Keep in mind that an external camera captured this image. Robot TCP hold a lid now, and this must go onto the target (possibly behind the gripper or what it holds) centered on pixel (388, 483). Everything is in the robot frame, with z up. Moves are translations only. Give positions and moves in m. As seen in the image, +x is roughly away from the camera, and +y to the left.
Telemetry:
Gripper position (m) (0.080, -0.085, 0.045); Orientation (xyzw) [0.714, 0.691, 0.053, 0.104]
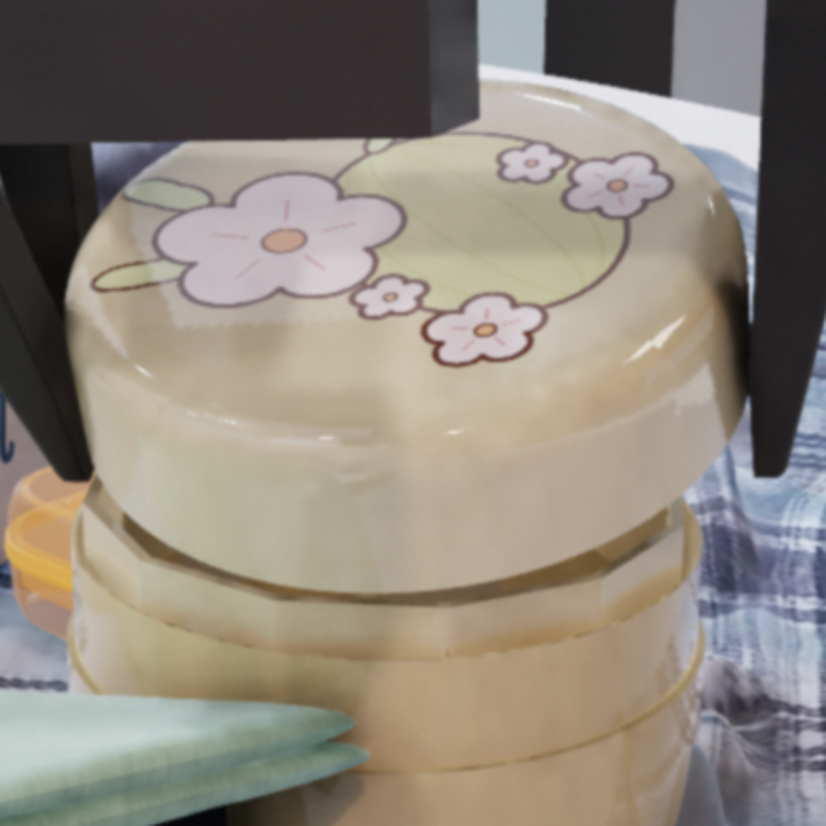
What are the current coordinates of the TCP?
(0.080, -0.085, 0.045)

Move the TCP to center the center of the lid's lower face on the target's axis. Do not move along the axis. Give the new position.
(0.079, -0.082, 0.045)

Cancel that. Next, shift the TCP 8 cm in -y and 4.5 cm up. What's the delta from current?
(0.000, -0.080, 0.045)
